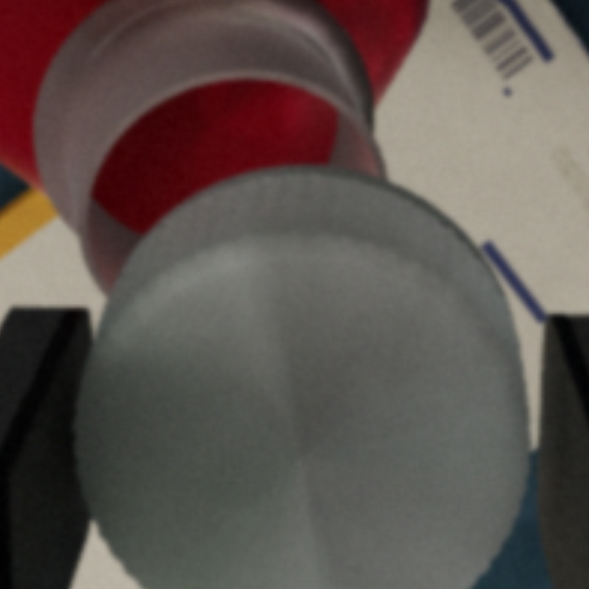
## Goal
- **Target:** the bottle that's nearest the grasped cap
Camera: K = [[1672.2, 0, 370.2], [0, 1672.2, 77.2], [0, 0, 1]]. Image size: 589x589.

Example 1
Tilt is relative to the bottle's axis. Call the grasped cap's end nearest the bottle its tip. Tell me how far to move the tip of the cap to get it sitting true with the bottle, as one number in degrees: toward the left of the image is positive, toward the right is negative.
10.0°
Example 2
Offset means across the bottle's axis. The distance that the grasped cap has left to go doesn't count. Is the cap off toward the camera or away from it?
away
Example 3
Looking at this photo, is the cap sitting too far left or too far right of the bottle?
It's sitting too far right.
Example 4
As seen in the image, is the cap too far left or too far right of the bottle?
Too far right
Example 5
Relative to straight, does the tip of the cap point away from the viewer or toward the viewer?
away
